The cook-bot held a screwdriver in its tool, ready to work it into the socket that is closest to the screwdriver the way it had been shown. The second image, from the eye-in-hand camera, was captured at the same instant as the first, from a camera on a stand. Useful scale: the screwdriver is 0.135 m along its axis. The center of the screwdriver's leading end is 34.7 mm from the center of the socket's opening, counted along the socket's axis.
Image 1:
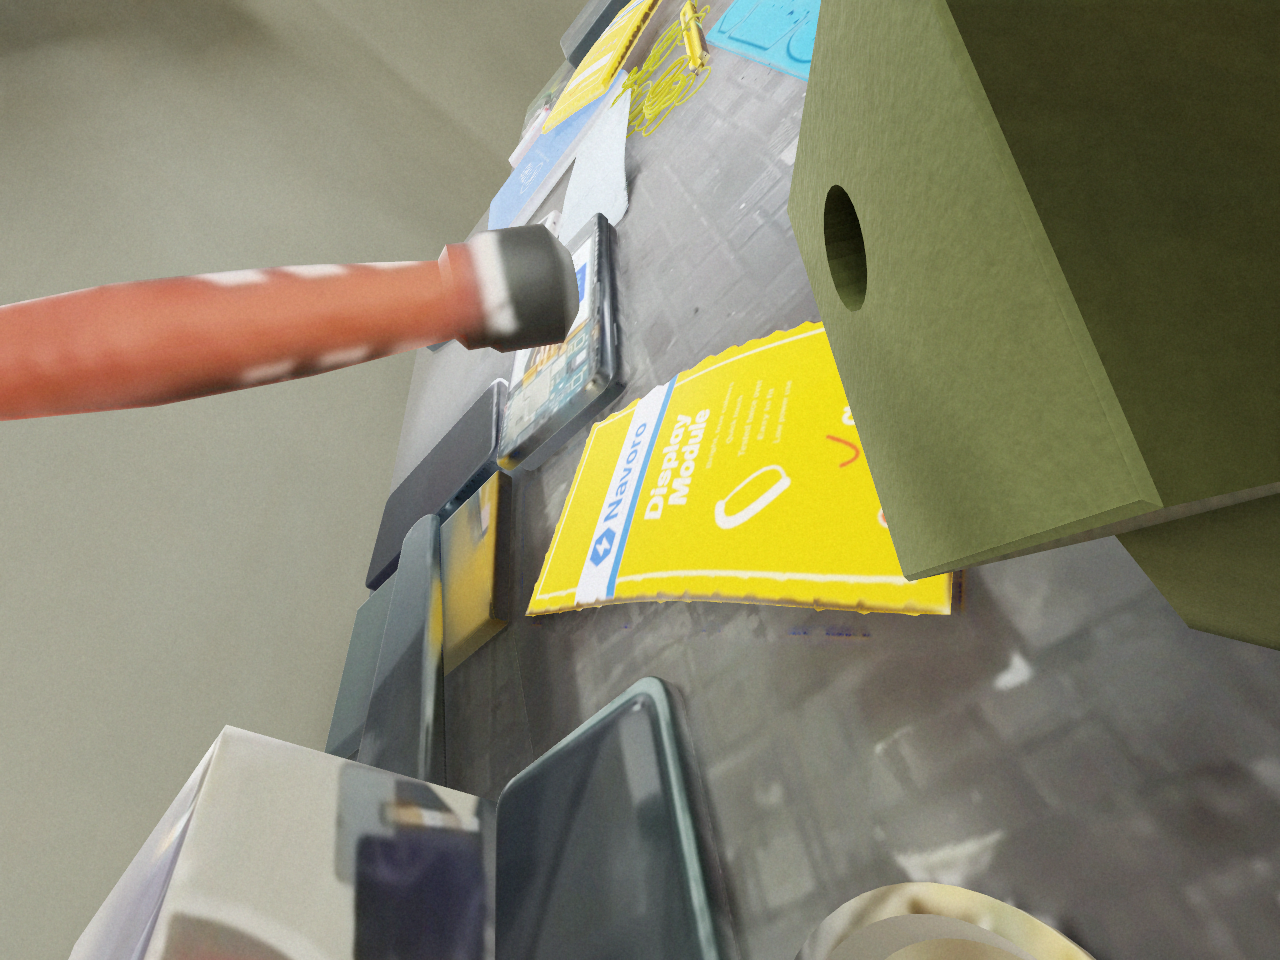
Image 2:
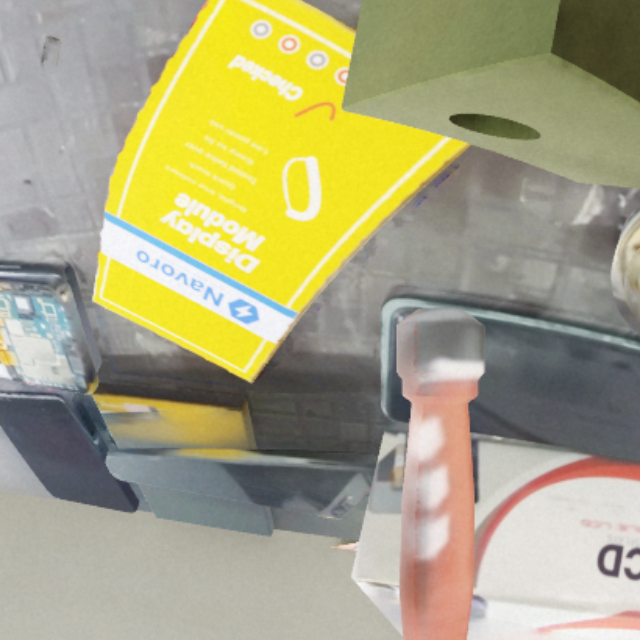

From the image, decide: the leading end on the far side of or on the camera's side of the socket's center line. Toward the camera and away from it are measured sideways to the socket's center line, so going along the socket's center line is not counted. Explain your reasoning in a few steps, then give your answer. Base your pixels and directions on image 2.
Image 2: leading end at (441, 310), socket at (495, 127)
Image 1: leading end at (572, 282), socket at (843, 250)
Let g be the gap along the axis, d the offset away from image 2's camera, and s the offset to the right in image 2
s ≈ -3.2 mm
In image 2 it looks 32.8 mm out along the axis: 0.97 g + 0.23 d = 32.8
In image 1 it looks -4.7 mm across the axis (down is positive): 0.9 d + 0.44 s = -4.7
Solving: g = 34.7 mm, d = -3.7 mm
Final answer: Camera's side
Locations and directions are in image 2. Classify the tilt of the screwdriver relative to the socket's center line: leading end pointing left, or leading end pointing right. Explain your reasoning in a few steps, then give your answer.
Leading end at (441, 310)
50 mm back along its center line: (435, 583)
If it were straight, that would be at (396, 558)
The difference has a component of 42.4 px right
At about 5.1 px/mm, that's 42.4 / 5.1 = 8.3 mm
Its back end leans asin(8.3 / 50) = 10° that way, so its leading end points left
Final answer: Left
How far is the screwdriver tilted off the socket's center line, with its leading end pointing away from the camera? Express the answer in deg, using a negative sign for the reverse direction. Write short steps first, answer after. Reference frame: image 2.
If it were straight, the screwdriver would be seen about 95° from end-on
It's seen about 84° from end-on
Its back end leans 95 - 84 = 11° towards the camera, so its leading end points away from the camera
Final answer: 11
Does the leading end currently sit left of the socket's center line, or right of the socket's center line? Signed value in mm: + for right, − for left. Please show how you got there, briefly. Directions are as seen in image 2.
Leading end at (441, 310), socket at (495, 127)
Gap along the axis ≈ 34.7 mm
Pushed straight in, it lands at (476, 118)
Its miss has a component of 19.3 px left
Scale that way ≈ 5.99 px/mm
Offset = 19.3 / 5.99 = 3.2 mm
Final answer: -3.2
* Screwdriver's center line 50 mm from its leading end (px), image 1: (150, 342)
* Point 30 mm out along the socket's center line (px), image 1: (616, 309)
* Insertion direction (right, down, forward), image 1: [0.97, -0.23, -0.06]
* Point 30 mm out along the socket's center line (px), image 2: (464, 286)
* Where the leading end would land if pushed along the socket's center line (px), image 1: (834, 213)
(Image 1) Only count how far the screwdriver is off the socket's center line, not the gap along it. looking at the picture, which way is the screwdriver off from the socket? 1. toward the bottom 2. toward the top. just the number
2
